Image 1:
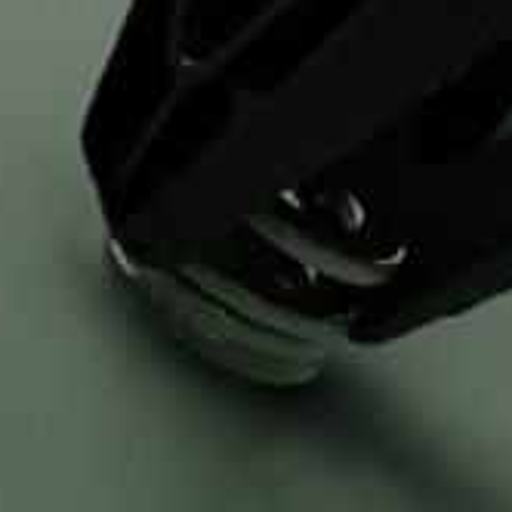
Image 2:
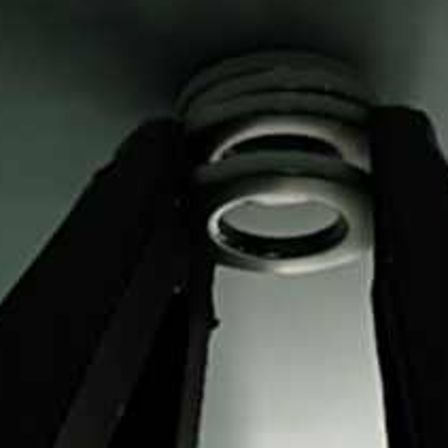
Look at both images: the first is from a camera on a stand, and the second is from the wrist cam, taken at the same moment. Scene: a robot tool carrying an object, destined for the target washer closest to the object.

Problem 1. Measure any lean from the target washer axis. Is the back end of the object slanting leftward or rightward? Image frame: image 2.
It slants leftward.
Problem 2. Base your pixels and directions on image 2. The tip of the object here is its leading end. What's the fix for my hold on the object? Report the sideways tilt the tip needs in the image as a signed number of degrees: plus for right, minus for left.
-2.4°
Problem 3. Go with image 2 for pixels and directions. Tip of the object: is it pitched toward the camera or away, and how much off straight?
Away, 4.9°
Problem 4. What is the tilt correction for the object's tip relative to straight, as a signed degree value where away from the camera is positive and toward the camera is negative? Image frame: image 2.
-4.9°
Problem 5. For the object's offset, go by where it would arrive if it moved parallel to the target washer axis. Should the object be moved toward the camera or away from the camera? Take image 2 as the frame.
away from the camera
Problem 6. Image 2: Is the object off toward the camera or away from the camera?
toward the camera
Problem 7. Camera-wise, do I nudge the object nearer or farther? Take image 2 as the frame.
farther
